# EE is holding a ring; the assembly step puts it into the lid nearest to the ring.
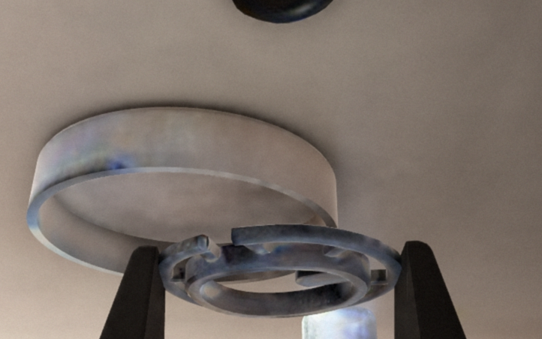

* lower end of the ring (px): (274, 266)
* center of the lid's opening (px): (184, 234)
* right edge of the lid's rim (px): (328, 241)
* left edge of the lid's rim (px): (38, 228)
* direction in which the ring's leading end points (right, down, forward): [0.00, -0.90, 0.43]

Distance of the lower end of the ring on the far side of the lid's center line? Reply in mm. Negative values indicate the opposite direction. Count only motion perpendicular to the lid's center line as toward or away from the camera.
3.0

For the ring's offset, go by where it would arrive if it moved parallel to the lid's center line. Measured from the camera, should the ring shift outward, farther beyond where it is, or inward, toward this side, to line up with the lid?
Inward

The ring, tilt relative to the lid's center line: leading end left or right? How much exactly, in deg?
left, 1°

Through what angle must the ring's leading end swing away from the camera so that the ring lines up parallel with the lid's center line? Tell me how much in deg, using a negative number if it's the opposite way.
1

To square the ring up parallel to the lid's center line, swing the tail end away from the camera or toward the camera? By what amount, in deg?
toward, 1°
